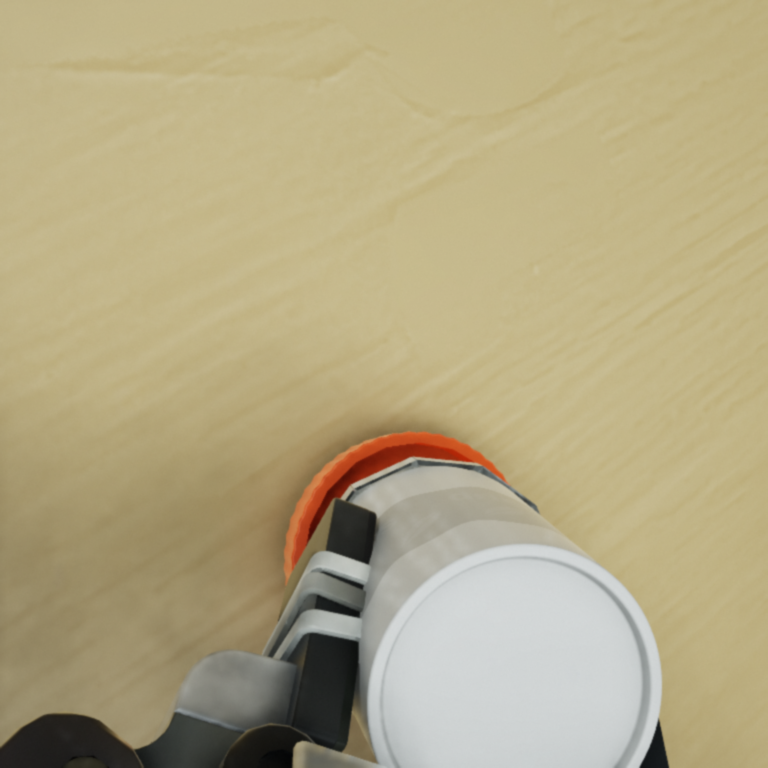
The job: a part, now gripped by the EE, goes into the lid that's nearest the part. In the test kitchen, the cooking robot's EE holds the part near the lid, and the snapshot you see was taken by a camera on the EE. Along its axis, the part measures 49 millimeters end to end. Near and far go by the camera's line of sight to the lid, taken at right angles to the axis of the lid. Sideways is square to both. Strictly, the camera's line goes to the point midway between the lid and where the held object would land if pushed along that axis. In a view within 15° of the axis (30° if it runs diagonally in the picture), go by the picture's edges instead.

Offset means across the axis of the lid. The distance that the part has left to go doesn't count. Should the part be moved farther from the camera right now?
Yes
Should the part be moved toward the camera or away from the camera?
away from the camera
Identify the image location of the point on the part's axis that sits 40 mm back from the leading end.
(496, 667)
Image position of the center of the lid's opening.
(417, 560)
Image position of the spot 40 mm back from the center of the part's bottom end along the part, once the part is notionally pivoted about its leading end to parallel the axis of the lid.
(550, 631)
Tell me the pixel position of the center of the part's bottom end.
(430, 583)
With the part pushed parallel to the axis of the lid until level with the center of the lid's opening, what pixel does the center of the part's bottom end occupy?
(393, 568)
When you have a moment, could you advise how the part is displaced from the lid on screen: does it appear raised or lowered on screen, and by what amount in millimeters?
Lowered, 3.1 mm
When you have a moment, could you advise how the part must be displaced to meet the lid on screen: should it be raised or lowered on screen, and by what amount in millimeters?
Raised, 3.1 mm
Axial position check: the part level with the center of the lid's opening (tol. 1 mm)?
no
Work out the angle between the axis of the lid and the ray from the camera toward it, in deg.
24°
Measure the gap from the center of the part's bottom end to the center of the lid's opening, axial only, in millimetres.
18.5 mm
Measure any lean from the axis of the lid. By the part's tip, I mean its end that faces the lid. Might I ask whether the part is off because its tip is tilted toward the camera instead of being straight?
No
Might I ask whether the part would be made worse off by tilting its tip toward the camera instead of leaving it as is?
No
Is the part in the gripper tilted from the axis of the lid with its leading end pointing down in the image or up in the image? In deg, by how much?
up, 9°
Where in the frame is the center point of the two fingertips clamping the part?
(458, 587)
